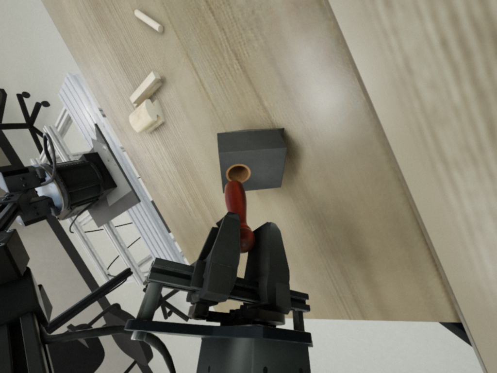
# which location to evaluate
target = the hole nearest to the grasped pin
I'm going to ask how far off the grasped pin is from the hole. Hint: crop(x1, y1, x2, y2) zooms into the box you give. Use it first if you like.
crop(190, 150, 310, 270)
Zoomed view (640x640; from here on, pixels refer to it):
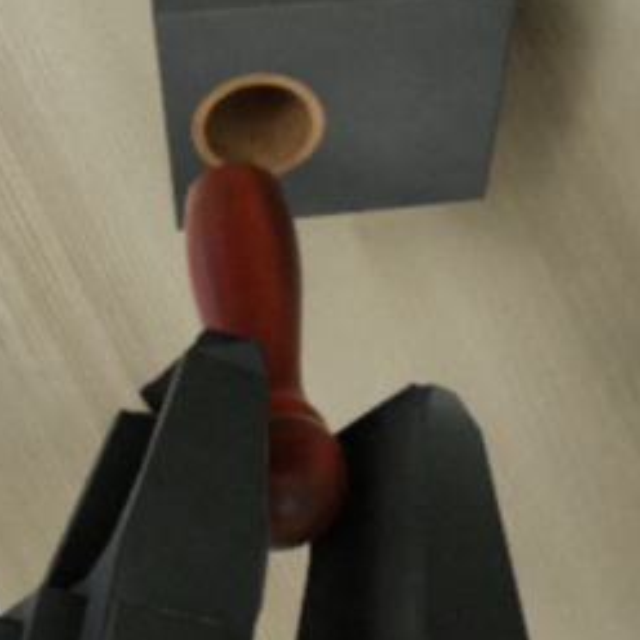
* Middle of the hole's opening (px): (258, 128)
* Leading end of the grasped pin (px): (235, 202)
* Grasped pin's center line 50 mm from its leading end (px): (264, 403)
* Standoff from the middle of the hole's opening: 19 mm
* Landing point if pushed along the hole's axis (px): (225, 133)
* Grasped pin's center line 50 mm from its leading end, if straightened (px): (269, 439)
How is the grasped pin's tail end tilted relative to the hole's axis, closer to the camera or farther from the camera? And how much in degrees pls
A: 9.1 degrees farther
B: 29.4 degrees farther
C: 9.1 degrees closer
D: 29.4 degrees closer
C
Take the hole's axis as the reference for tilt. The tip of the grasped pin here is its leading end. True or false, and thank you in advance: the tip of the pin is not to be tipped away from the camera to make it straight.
True
